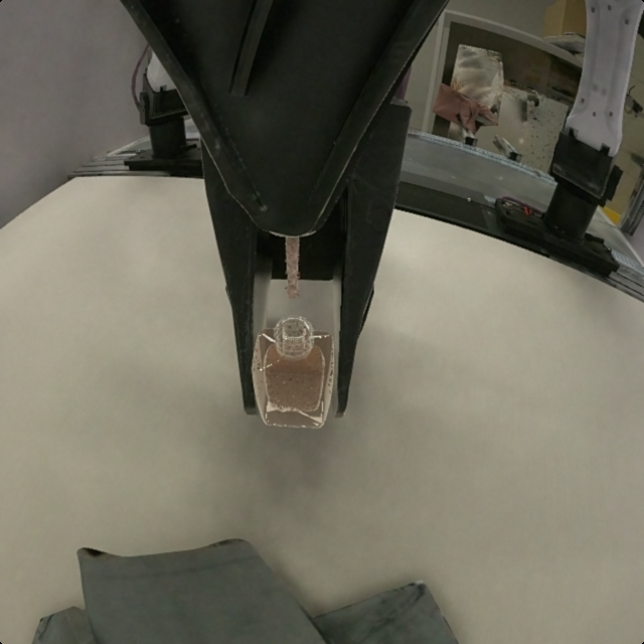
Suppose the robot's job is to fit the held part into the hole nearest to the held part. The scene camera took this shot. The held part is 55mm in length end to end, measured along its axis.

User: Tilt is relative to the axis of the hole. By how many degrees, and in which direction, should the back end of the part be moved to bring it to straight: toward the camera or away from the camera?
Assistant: 4°, toward the camera
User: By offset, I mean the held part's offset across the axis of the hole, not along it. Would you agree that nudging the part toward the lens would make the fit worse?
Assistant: No
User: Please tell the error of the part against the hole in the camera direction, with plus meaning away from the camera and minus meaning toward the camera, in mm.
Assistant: +12 mm
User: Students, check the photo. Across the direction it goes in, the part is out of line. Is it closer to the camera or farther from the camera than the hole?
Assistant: Farther
